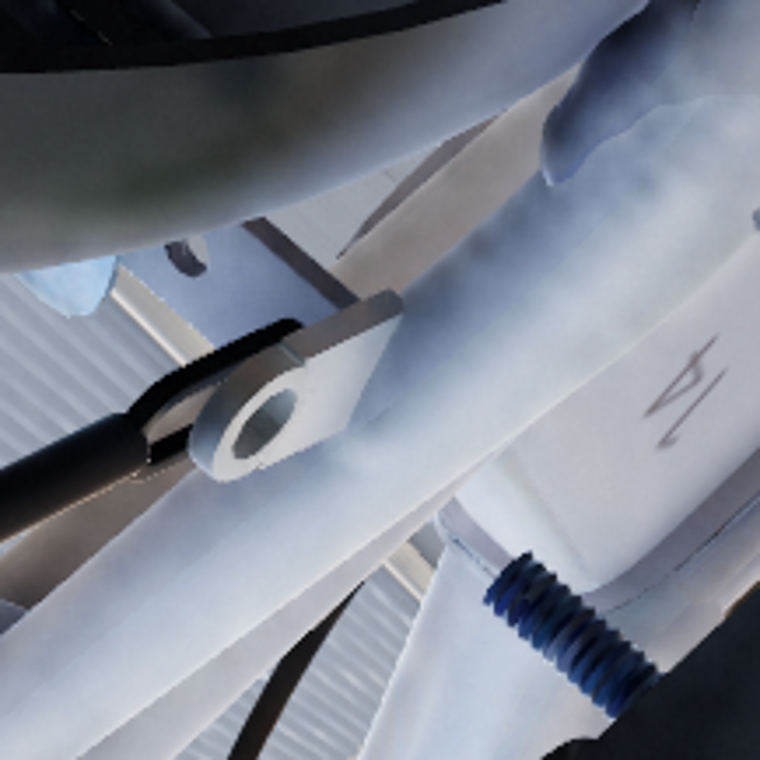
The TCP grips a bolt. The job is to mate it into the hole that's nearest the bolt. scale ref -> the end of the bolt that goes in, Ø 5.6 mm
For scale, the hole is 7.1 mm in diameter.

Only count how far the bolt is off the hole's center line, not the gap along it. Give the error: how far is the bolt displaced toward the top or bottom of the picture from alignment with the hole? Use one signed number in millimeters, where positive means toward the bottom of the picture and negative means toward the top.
-4.1 mm
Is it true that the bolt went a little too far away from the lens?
No
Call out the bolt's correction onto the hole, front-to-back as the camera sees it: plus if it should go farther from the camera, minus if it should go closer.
+6.8 mm
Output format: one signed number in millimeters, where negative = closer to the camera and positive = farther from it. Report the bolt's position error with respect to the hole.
-6.8
